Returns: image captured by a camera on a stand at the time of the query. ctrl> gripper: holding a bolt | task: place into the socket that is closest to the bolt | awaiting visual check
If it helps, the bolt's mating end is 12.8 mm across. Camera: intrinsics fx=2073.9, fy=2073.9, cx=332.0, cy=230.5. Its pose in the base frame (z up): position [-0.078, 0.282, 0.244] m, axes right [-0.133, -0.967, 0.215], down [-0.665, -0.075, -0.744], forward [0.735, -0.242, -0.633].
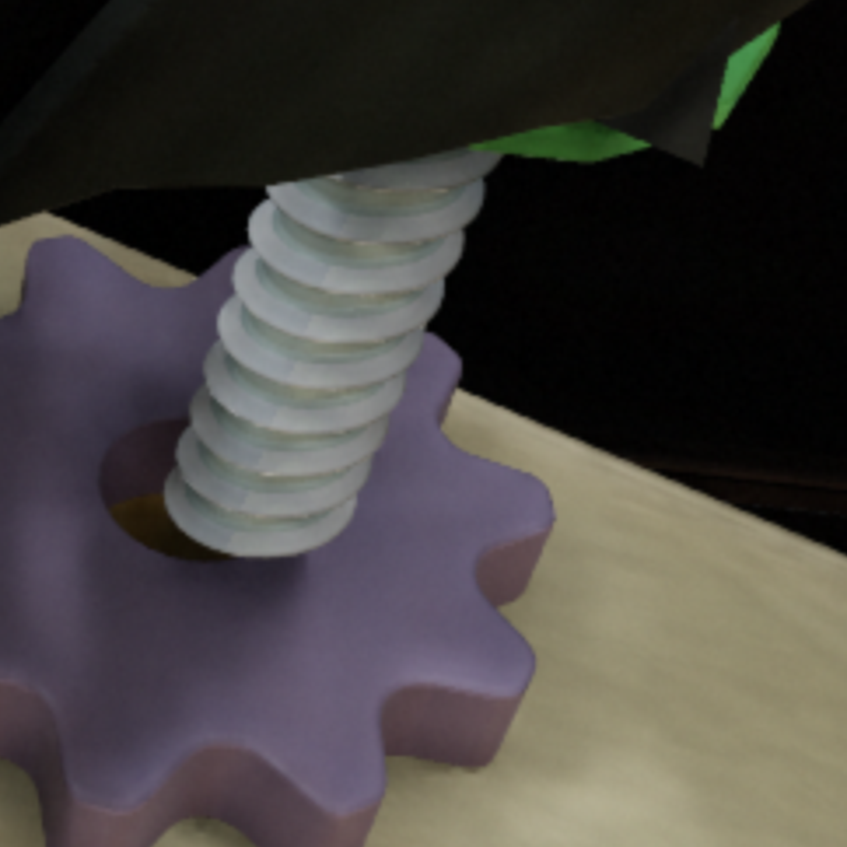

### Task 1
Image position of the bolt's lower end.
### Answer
(243, 512)
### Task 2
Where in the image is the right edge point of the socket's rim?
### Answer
(285, 511)
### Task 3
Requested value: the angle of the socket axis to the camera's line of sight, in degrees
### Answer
43
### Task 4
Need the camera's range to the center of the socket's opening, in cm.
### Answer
14.8 cm
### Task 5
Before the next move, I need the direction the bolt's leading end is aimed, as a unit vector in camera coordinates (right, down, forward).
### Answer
[-0.26, 0.72, 0.64]
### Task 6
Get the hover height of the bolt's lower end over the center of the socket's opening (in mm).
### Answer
5
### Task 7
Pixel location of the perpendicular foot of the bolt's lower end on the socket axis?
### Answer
(205, 442)
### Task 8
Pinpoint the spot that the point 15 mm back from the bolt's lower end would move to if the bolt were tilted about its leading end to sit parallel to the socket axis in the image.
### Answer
(288, 354)
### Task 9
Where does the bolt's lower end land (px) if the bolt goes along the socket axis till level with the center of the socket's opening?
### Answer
(230, 556)
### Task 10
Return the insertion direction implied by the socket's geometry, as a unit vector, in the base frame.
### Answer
[0.00, 0.00, -1.00]
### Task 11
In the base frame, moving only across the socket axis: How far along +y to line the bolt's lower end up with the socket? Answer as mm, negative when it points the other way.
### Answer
2
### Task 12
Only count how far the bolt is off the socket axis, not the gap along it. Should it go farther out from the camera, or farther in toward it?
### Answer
Farther out from the camera, 5 mm.
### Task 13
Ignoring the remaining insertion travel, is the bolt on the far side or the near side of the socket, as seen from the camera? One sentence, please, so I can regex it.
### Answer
It is on the near side.
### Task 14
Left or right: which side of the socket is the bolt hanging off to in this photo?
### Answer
right
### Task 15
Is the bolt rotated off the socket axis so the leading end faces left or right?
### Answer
left
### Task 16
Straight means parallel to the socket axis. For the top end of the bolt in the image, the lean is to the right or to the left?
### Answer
right
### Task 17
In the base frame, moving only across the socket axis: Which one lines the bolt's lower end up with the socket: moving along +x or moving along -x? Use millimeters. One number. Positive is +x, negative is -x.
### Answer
6
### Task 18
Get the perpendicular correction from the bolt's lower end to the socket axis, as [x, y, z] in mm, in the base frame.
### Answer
[6.3, 2.0, 0.0]
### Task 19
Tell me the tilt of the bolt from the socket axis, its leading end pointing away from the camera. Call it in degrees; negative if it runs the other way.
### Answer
1
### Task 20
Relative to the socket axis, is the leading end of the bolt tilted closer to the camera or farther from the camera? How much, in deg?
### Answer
1° farther
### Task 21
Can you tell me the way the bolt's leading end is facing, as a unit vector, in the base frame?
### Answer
[0.02, 0.04, -1.00]
